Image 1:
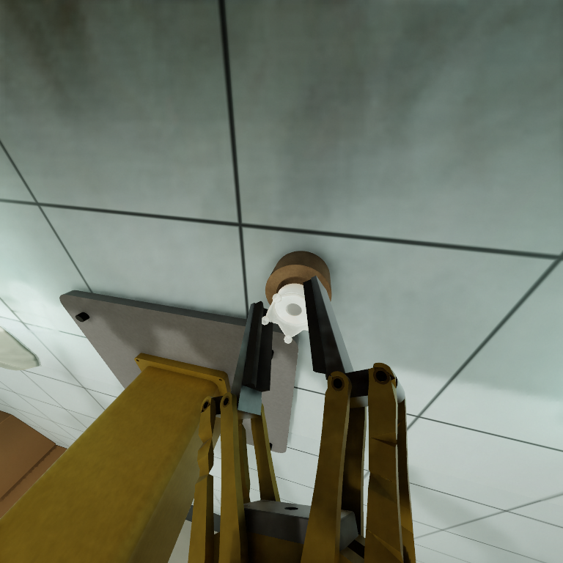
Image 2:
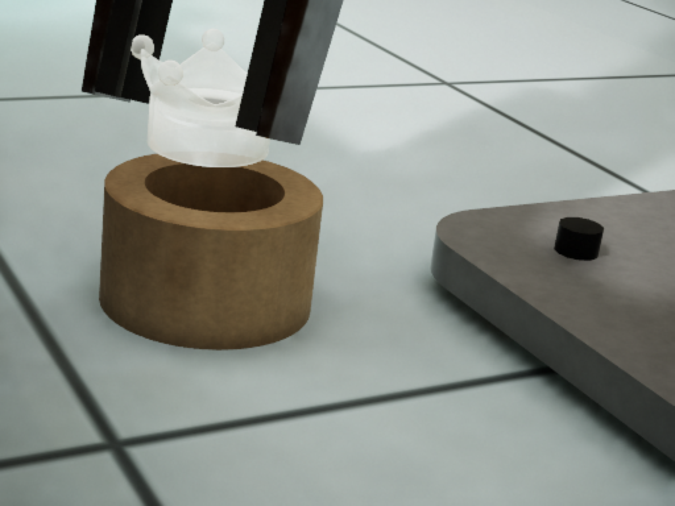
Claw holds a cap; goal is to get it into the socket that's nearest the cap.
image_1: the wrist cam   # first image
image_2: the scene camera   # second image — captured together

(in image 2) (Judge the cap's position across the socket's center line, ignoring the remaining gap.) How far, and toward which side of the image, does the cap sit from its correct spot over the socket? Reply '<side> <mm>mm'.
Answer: left 3mm
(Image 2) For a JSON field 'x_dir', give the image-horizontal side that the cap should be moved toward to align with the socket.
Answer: right
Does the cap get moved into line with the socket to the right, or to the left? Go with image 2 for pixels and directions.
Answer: right
